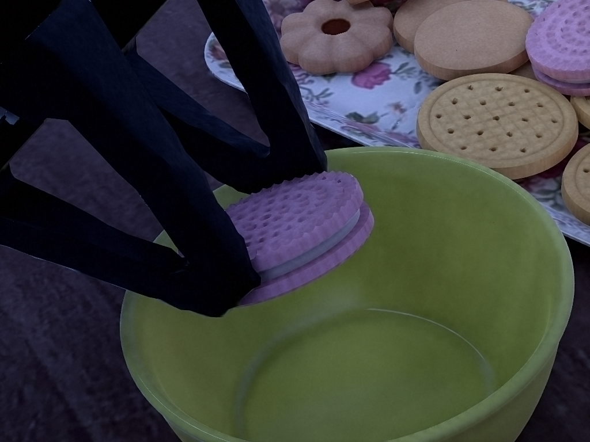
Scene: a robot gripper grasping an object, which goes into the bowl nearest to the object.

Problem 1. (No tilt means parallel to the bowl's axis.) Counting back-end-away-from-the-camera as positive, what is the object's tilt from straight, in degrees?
20 degrees
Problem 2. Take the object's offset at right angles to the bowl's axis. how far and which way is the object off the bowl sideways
13 mm left
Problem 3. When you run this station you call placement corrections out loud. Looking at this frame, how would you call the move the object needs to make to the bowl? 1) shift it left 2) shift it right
2
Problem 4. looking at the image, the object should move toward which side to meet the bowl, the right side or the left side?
the right side
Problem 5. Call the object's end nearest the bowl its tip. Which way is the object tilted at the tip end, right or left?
Right
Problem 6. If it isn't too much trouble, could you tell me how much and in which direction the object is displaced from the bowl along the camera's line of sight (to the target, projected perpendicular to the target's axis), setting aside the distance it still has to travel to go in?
13 mm toward the camera
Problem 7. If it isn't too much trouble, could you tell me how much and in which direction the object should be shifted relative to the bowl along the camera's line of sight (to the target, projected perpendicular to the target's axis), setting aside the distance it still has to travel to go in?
13 mm away from the camera
